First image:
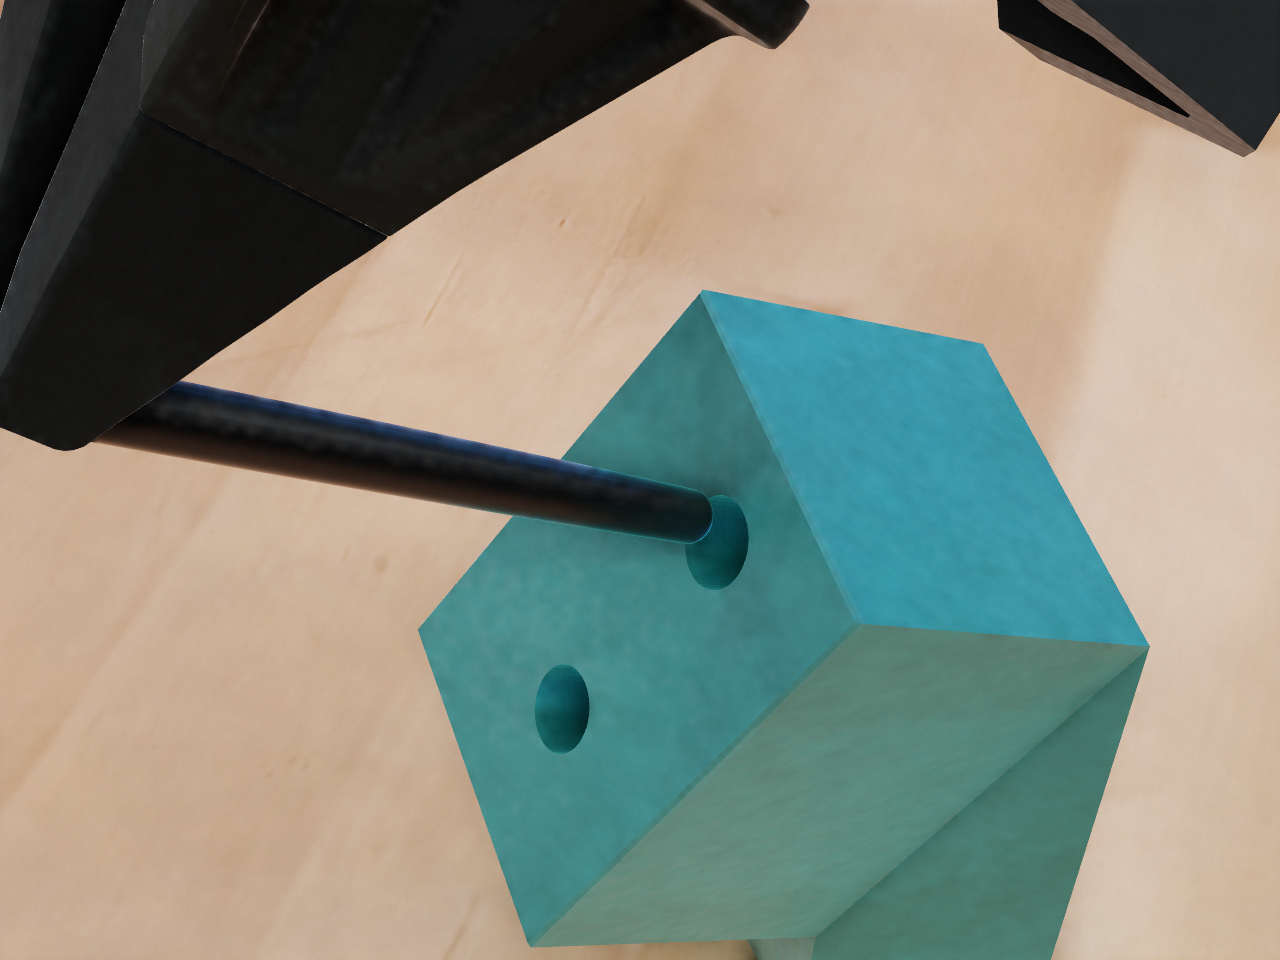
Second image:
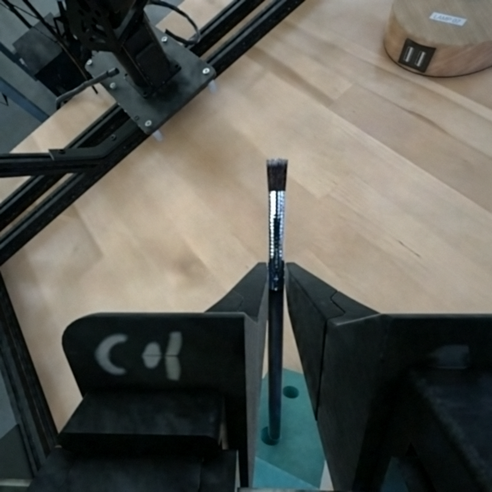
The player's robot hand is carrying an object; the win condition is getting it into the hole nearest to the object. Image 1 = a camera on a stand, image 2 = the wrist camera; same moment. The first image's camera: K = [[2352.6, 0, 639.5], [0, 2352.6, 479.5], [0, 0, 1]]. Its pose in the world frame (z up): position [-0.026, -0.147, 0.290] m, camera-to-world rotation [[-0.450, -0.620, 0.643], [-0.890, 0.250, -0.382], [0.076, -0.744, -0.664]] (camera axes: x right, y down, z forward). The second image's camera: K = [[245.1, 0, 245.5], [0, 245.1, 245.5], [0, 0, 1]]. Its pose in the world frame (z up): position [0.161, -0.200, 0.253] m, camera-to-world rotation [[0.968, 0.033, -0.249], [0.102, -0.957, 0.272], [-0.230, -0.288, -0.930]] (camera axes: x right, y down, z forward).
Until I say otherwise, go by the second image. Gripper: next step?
Tilt the object's back end 4 degrees away from the viewer, pivoting on its leading end. Move the object 2.1 mm to the left and 1.9 mm away from the viewer. Then push it straight in.
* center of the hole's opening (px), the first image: (716, 542)
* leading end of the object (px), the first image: (700, 518)
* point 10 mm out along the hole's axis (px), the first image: (651, 535)
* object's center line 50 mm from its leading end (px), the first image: (353, 453)
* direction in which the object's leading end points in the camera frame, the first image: [0.74, 0.15, 0.65]
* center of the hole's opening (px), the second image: (270, 435)
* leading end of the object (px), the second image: (274, 435)
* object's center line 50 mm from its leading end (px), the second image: (275, 351)
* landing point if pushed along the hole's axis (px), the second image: (274, 439)
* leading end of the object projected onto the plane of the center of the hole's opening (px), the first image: (713, 519)
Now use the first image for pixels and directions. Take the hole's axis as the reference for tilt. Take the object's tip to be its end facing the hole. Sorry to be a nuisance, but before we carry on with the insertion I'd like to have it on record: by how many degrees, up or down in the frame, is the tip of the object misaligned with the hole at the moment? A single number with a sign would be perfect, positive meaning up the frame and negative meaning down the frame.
-3°
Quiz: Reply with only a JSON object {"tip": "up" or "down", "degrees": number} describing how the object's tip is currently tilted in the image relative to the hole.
{"tip": "down", "degrees": 3}
